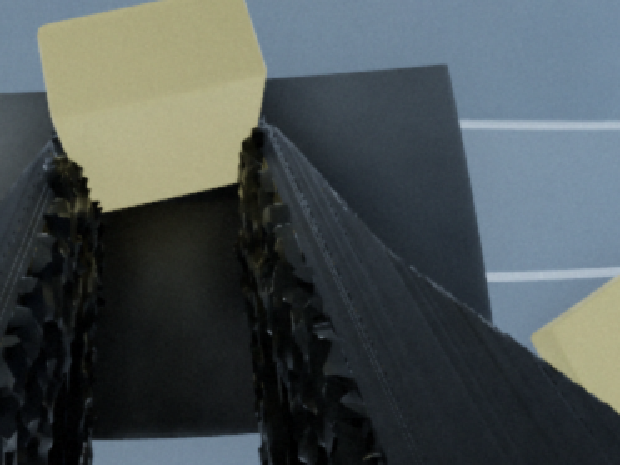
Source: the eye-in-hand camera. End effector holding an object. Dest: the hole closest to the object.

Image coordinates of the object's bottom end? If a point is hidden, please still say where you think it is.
[161, 161]
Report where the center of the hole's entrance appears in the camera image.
[167, 158]
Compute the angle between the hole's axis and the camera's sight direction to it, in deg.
19
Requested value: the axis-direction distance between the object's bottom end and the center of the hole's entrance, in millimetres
4.6
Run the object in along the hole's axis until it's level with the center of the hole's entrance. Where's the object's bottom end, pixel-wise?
[163, 172]
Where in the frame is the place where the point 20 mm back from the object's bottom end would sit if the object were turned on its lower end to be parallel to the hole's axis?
[151, 102]
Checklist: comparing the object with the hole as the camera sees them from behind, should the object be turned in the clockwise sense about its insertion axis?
Yes
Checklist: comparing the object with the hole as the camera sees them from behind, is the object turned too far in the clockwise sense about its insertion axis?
No
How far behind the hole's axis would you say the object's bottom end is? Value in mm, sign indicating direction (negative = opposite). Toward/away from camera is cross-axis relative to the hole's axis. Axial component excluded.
-1.9
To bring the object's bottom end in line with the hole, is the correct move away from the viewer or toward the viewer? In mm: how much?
1.9 mm away
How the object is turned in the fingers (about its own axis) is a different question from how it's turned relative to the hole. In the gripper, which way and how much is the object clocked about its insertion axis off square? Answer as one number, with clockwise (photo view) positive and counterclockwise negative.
-11°
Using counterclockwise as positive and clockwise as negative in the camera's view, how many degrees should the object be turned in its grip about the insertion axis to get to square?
-11°
